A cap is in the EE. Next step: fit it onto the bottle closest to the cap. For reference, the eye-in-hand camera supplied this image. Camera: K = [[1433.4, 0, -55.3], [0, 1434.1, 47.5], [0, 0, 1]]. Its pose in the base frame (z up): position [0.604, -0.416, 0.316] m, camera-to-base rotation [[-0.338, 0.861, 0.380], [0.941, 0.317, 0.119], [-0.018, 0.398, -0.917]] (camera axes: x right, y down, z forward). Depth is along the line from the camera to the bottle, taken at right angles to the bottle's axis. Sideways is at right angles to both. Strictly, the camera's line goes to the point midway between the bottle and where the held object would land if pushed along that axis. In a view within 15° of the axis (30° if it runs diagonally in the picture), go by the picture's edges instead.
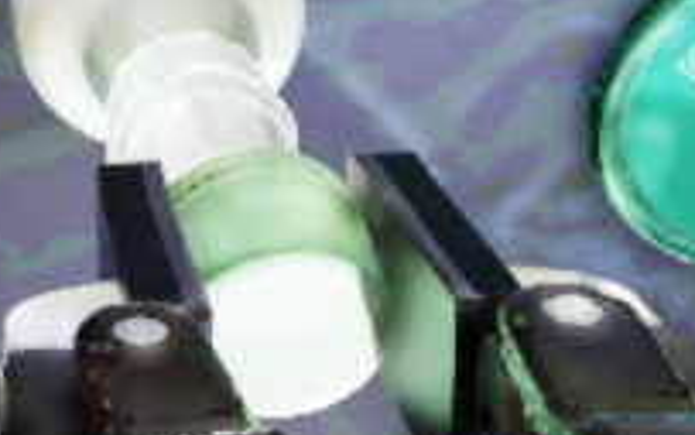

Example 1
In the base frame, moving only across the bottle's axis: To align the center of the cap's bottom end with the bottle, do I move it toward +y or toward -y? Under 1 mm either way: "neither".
-y

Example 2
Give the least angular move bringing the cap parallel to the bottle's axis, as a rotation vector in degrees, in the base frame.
[3, -6, 0]

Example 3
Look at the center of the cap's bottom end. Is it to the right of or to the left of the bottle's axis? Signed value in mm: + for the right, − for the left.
3

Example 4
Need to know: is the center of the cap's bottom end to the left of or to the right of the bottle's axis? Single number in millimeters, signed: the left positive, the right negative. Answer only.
-3

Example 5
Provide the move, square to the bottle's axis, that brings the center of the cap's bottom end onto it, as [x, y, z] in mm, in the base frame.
[1.6, -2.3, 0.0]

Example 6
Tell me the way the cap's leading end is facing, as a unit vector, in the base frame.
[-0.10, -0.05, -0.99]

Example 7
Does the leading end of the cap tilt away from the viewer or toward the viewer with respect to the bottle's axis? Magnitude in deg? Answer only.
Toward, 6 degrees

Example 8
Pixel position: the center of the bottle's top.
(223, 221)

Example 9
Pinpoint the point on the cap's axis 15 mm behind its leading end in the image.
(276, 315)

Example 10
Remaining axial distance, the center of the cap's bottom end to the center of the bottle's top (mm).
4 mm

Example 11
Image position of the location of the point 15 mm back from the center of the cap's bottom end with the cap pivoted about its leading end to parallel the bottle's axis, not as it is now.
(275, 303)

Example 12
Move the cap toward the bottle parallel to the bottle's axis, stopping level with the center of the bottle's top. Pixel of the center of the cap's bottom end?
(245, 216)

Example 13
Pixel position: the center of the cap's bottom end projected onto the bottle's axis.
(228, 238)
